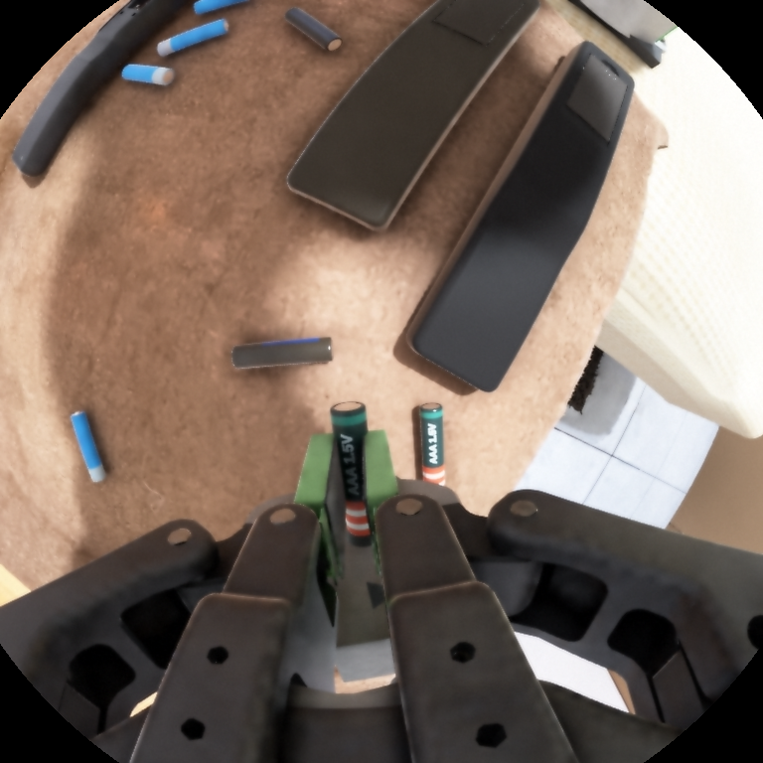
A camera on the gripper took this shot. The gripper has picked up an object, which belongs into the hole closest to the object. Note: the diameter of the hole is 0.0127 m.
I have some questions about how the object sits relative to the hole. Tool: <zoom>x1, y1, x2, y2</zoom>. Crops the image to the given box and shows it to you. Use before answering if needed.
<zoom>280, 390, 450, 560</zoom>
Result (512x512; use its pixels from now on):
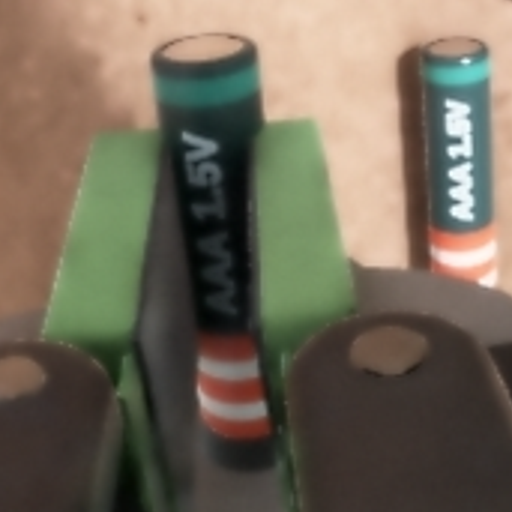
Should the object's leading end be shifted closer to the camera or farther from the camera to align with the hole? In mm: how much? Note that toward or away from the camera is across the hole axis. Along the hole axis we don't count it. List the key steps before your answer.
Leading end at (250, 418), hole at (253, 435)
Gap along the axis ≈ 4.4 mm
Pushed straight in, it lands at (254, 446)
Its miss has a component of 10.8 px closer to the camera
Scale that way ≈ 5.52 px/mm
Offset = 10.8 / 5.52 = 2.0 mm
=> 2.0 mm farther
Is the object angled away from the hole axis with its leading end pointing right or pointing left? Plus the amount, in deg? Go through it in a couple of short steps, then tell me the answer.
Leading end at (250, 418)
30 mm back along its center line: (218, 184)
If it were straight, that would be at (218, 185)
The difference has a component of 0.2 px right
At about 10.16 px/mm, that's 0.2 / 10.16 = 0.0 mm
Its tail end leans asin(0.0 / 30) = 0° that way
=> 0 deg
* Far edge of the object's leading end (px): (246, 391)
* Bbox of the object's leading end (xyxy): [205, 391, 295, 447]
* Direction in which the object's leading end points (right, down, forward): [0.08, 0.97, 0.23]
